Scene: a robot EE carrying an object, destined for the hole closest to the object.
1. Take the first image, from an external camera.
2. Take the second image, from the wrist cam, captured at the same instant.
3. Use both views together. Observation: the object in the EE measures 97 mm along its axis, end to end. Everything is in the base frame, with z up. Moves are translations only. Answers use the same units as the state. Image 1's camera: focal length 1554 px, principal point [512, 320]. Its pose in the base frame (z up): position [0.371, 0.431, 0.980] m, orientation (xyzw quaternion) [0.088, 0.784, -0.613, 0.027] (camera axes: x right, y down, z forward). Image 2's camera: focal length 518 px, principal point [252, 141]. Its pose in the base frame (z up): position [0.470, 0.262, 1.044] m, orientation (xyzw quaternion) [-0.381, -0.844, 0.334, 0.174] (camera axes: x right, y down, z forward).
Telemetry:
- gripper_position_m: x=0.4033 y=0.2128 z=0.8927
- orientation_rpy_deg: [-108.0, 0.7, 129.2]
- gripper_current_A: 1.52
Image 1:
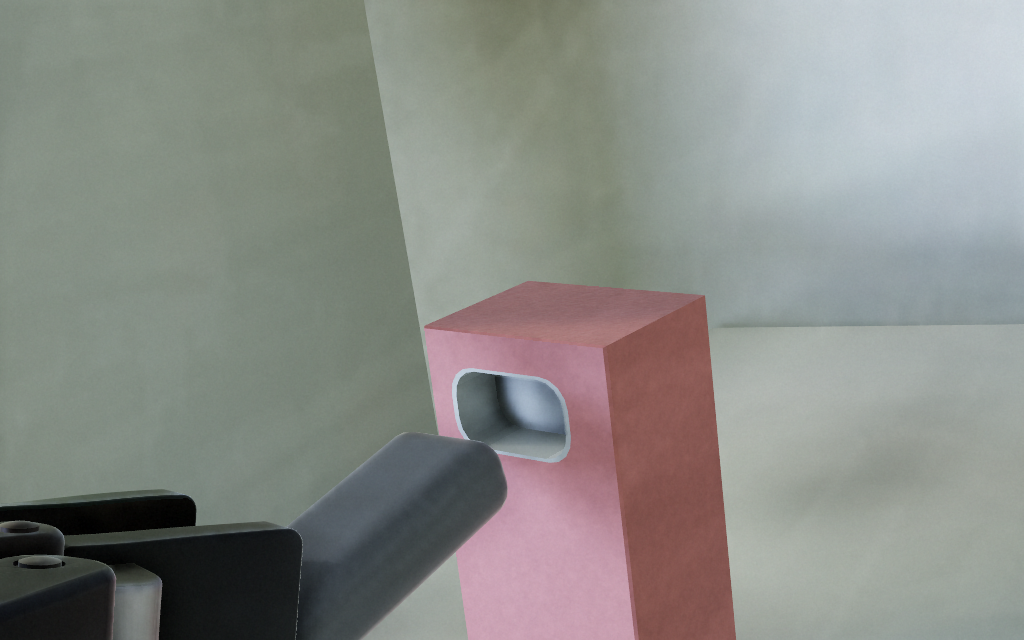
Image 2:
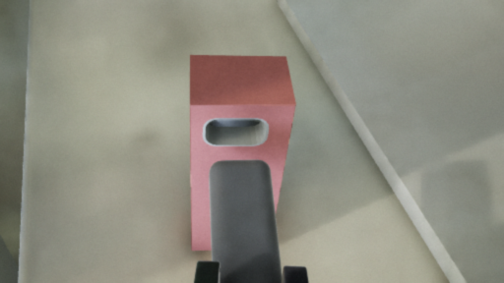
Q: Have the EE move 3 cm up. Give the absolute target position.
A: x=0.4033 y=0.2128 z=0.9227
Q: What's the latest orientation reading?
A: [-108.0, 0.7, 129.2]
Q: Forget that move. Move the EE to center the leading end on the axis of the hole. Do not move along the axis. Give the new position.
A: x=0.4036 y=0.2125 z=0.8958
